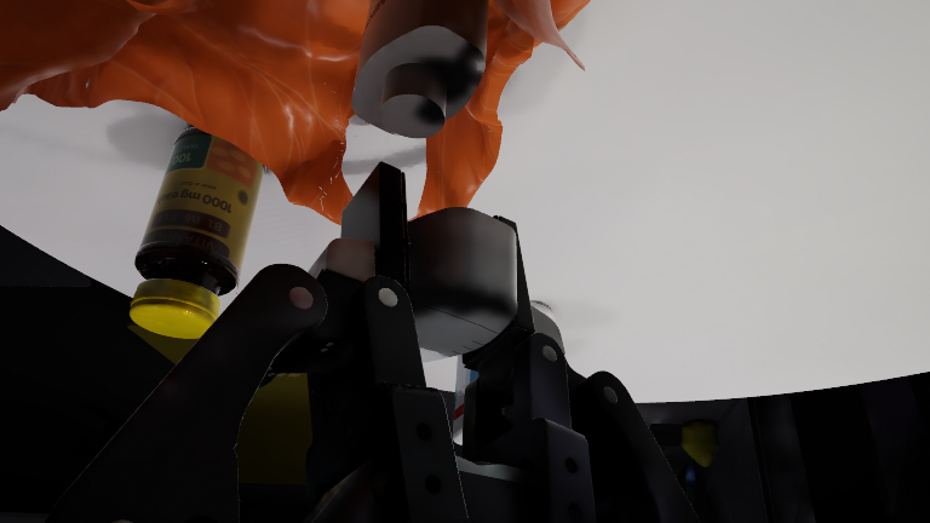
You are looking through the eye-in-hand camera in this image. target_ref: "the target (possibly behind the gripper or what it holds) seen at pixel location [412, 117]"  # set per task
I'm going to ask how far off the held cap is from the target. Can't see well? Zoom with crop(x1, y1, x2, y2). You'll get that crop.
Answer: crop(250, 0, 600, 350)
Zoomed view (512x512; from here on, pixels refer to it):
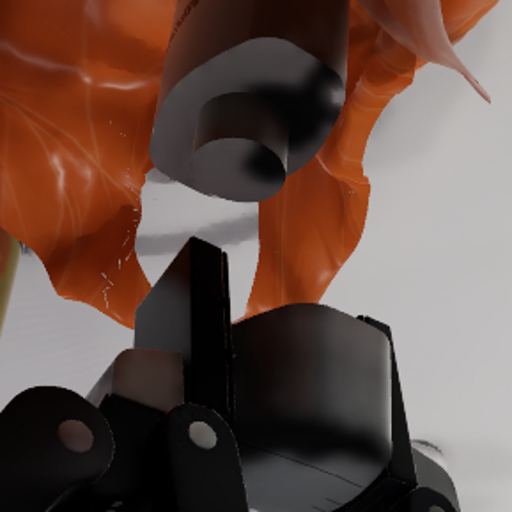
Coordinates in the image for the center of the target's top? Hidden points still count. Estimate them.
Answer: (238, 172)
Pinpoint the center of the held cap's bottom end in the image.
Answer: (274, 374)
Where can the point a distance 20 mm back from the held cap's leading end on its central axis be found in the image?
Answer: (268, 478)
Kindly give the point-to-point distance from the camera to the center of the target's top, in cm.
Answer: 18.4 cm
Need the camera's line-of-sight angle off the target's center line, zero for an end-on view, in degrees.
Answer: 49°
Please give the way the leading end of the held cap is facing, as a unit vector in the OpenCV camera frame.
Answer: [0.03, -0.86, 0.52]
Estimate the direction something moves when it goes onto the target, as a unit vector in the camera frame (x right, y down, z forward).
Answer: [0.05, -0.87, 0.49]
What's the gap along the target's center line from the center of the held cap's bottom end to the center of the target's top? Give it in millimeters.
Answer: 39 mm
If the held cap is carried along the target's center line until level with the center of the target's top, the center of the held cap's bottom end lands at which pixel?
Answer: (287, 199)
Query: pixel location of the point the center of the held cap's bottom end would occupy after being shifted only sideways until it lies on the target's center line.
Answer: (218, 351)
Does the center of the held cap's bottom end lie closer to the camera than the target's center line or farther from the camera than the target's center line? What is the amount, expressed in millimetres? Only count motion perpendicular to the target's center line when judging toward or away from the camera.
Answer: farther, 6 mm
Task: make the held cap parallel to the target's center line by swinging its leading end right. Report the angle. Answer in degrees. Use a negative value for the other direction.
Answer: 1
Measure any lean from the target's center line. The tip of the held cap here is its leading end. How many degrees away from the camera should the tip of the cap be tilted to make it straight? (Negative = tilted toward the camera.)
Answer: -2°
